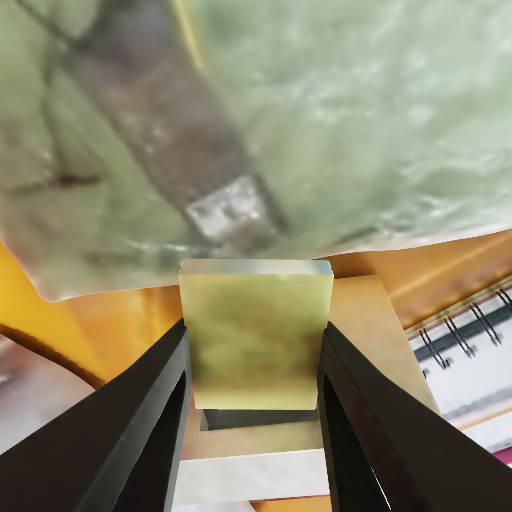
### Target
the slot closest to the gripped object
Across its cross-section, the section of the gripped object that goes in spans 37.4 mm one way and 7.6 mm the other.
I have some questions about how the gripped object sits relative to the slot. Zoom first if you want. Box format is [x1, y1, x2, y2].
[130, 200, 380, 450]
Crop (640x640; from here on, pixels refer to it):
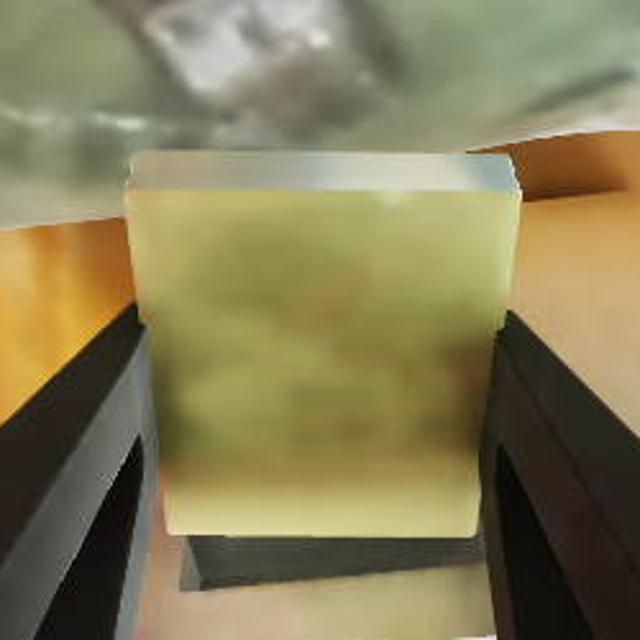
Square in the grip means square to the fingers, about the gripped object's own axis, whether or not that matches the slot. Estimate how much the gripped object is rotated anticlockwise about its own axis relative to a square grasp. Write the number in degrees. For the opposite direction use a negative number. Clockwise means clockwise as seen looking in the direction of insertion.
0
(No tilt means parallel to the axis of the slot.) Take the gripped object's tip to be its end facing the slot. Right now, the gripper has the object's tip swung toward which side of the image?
Left
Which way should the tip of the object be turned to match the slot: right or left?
Right
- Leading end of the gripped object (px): (321, 514)
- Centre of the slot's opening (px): (328, 548)
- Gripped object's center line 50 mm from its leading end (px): (324, 178)
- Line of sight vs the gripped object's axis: 38°
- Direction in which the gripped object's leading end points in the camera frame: [-0.01, 0.85, 0.53]
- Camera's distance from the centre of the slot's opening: 13.9 cm
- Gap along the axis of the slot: 7.2 mm
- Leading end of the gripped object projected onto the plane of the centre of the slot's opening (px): (329, 549)
